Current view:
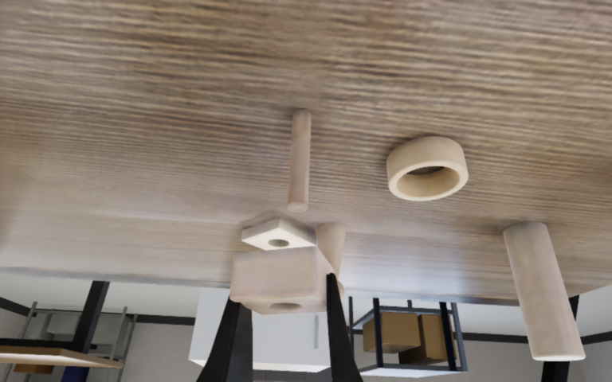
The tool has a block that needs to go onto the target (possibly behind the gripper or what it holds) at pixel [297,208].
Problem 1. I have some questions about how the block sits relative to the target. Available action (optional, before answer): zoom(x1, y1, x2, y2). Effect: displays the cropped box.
zoom(180, 170, 380, 370)
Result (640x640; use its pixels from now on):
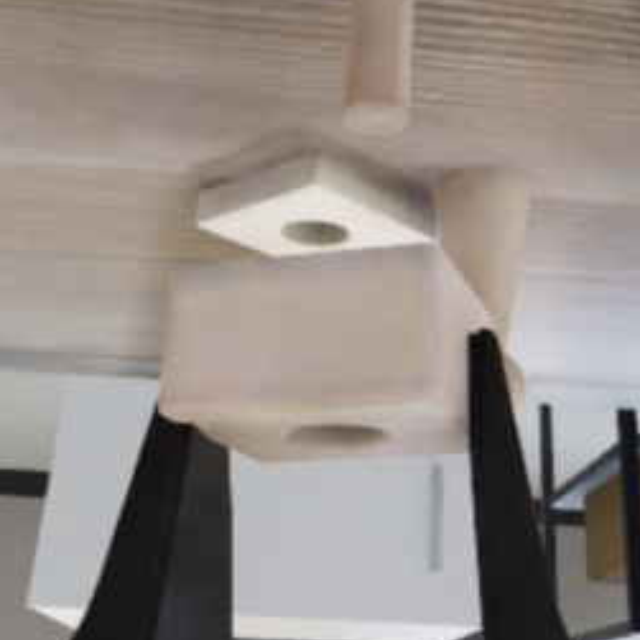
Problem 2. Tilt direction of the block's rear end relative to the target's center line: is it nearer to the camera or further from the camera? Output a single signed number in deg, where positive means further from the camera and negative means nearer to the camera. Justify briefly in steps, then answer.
Leading end at [341, 294]
10 mm back along its center line: [339, 381]
If it were straight, that would be at [336, 381]
The difference has a component of 0.3 px further from the camera
At about 2.34 px/mm, that's 0.3 / 2.34 = 0.1 mm
Its rear end leans asin(0.1 / 10) = 1° that way, so its leading end points nearer to the camera
So: +1
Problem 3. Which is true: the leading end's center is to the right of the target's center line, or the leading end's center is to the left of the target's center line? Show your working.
Leading end at [341, 294], target at [374, 121]
Gap along the axis ≈ 24.0 mm
Pushed straight on, it lands at [353, 109]
Its miss has a component of 22.1 px to the left
Scale that way ≈ 7.9 px/mm
Offset = 22.1 / 7.9 = 2.8 mm
So: Left
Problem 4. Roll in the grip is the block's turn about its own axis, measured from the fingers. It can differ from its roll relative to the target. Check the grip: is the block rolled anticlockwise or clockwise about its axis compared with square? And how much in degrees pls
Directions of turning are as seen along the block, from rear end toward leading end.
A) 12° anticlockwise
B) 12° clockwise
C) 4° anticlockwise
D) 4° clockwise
A
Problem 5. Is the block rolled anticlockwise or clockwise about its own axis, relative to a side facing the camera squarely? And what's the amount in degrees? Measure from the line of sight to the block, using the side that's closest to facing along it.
Anticlockwise, 19°
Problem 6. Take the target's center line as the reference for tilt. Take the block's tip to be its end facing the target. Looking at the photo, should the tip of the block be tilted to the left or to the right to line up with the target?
To the right.
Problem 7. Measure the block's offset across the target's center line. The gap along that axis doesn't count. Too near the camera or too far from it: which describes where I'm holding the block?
Too near the camera.
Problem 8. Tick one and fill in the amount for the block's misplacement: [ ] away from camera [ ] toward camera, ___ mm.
Toward camera, 2.9 mm
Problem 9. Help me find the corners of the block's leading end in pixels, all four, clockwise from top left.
[167, 265], [438, 239], [495, 319], [266, 337]
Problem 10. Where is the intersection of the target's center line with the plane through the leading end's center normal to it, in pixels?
[365, 303]
